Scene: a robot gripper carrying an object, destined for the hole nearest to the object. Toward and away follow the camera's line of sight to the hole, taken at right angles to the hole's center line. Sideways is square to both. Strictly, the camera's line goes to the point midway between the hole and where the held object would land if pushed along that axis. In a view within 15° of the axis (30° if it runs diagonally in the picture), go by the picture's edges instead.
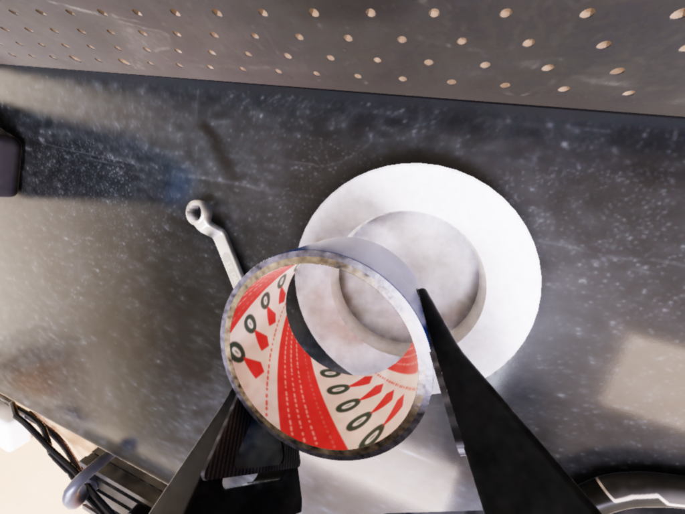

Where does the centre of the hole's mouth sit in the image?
[402, 287]
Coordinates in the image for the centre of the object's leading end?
[347, 313]
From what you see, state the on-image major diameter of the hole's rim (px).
156 px
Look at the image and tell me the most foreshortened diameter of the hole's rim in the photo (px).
145 px
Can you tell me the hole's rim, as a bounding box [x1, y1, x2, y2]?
[330, 210, 486, 357]
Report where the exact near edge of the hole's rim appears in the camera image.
[437, 217]
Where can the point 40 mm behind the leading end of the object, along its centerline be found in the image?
[321, 350]
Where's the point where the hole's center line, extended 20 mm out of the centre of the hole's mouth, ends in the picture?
[399, 298]
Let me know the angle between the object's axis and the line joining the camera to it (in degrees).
26°
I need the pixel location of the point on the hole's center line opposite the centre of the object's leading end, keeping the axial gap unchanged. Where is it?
[400, 295]
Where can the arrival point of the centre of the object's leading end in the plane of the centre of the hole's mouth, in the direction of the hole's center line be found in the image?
[353, 304]
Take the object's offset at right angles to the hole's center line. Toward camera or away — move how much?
22.8 mm toward the camera.
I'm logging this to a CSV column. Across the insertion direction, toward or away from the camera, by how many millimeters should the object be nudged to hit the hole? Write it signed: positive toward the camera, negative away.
22.8
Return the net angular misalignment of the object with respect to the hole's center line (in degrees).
1°
